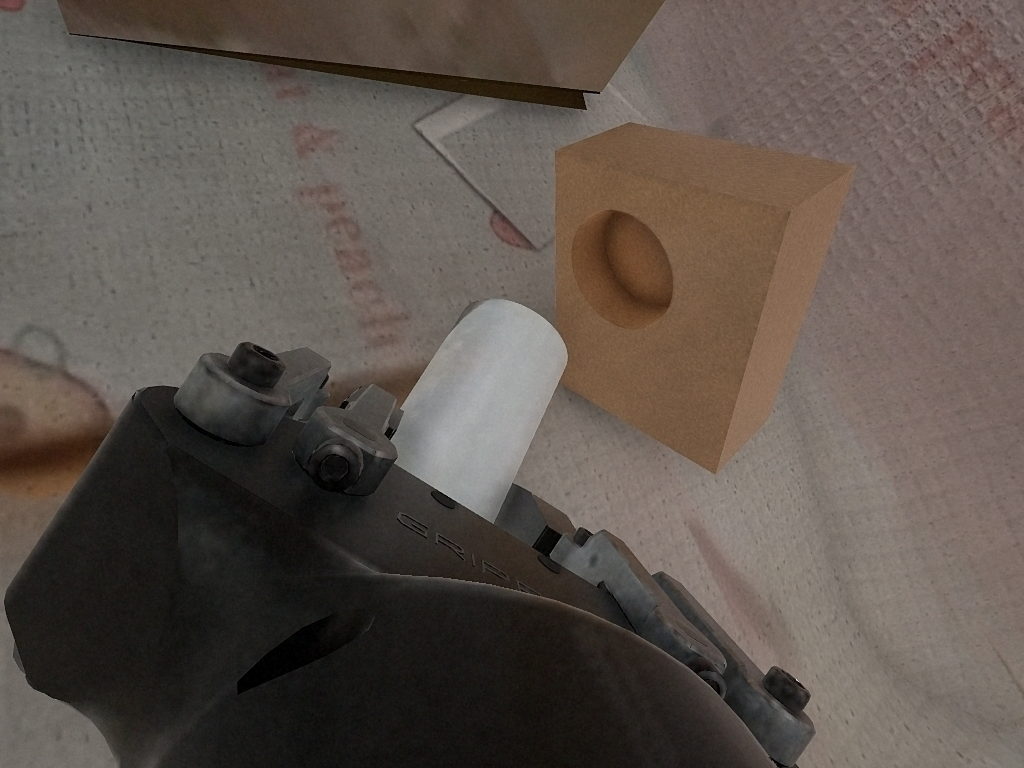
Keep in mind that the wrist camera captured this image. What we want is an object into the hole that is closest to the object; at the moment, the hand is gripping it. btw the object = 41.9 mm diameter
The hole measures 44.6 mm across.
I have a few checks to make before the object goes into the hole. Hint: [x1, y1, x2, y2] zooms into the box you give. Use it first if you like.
[290, 80, 790, 580]
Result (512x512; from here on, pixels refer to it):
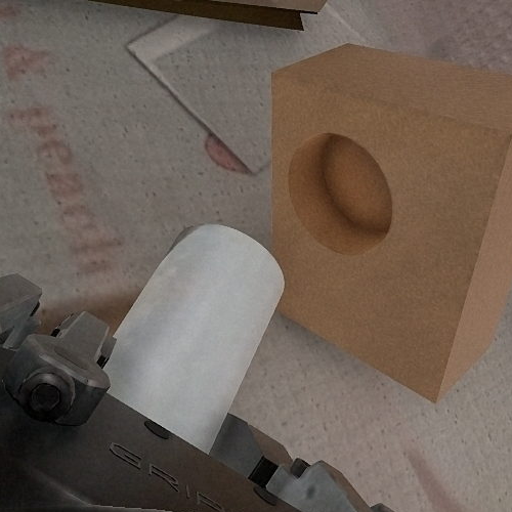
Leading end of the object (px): (228,268)
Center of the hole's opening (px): (336,197)
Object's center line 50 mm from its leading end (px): (164,384)
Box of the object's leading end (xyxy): [174, 223, 284, 307]
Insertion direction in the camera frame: [0.72, -0.48, 0.50]
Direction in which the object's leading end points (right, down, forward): [0.39, -0.75, 0.53]
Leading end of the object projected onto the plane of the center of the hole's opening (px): (298,226)
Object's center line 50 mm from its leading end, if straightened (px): (110,339)
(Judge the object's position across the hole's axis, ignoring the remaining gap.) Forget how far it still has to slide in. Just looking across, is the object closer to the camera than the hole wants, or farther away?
farther away
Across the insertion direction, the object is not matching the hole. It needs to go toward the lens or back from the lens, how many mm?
Toward the lens, 24.9 mm.
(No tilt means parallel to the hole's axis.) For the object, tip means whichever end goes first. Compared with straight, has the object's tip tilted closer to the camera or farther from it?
Farther from the camera.
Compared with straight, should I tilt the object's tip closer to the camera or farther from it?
Closer to the camera.
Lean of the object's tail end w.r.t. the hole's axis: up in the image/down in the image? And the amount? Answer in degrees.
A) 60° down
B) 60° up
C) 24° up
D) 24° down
D
